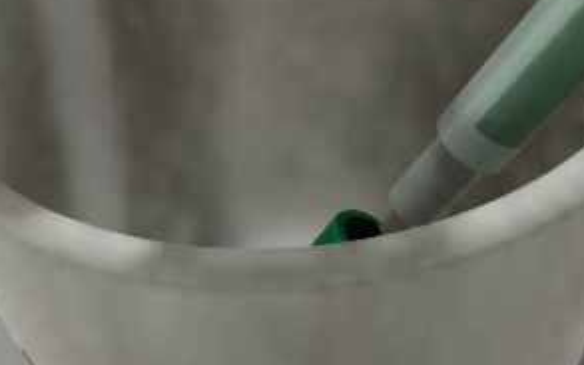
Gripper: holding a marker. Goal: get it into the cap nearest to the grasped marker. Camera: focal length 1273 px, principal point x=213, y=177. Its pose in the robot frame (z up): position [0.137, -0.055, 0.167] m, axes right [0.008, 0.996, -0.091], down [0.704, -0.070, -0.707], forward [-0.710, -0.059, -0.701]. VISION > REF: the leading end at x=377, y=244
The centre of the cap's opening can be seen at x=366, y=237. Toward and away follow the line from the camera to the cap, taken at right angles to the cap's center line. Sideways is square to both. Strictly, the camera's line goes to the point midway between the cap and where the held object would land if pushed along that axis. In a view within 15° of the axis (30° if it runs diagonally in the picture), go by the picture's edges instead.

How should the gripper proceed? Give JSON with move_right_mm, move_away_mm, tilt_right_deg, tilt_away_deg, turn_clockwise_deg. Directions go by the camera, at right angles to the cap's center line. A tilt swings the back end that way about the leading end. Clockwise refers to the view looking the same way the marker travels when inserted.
{"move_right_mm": -1.8, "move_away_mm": 2.5, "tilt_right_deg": 0, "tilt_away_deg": 2, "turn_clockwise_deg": 0}
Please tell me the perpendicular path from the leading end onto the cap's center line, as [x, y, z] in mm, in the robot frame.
[-3.1, 0.0, 0.0]
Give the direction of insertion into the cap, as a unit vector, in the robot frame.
[0.00, -0.54, -0.84]
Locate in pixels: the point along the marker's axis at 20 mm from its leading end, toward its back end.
x=464, y=150
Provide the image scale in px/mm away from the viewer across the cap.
4.4
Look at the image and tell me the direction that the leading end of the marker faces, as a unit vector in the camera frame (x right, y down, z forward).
[-0.45, 0.62, 0.64]
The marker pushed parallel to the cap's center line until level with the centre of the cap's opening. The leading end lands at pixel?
x=369, y=254
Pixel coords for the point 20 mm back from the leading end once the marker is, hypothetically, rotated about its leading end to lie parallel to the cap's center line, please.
x=464, y=147
